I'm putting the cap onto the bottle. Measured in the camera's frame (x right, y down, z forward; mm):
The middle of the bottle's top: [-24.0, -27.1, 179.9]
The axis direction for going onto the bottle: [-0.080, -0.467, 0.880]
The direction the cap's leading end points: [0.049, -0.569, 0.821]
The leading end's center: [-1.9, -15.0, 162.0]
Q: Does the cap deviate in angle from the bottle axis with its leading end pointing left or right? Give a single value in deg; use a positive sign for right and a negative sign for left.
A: 7
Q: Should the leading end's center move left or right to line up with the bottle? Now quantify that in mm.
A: 20.3 mm left
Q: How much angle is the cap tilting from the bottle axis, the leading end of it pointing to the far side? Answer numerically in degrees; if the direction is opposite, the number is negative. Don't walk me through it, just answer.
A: -7
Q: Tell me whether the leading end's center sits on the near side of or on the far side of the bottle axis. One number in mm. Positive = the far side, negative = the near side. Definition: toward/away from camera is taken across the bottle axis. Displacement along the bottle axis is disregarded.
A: 2.2
